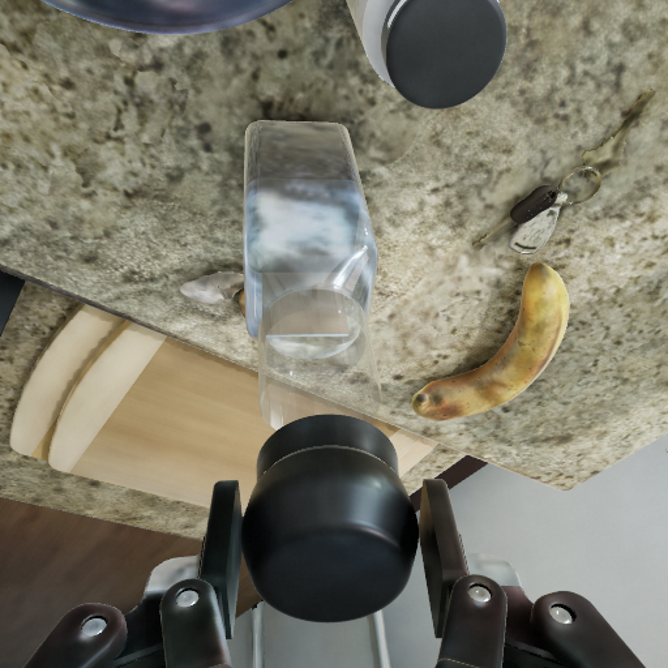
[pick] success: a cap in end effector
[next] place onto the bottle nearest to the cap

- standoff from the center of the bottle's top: 22 mm
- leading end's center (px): [327, 468]
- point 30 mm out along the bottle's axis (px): [329, 480]
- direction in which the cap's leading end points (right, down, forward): [-0.04, -0.53, 0.85]
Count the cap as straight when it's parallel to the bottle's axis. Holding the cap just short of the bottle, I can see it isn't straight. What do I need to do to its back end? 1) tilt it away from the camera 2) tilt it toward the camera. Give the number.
1
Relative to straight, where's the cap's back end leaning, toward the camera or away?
It's leaning toward the camera.
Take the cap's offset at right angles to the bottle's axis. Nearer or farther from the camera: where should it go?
nearer
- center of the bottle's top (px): [321, 407]
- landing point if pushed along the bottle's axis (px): [322, 416]
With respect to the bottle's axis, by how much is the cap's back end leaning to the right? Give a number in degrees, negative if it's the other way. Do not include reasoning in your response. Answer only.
-3
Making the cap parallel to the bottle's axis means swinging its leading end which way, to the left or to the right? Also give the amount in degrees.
left, 3°
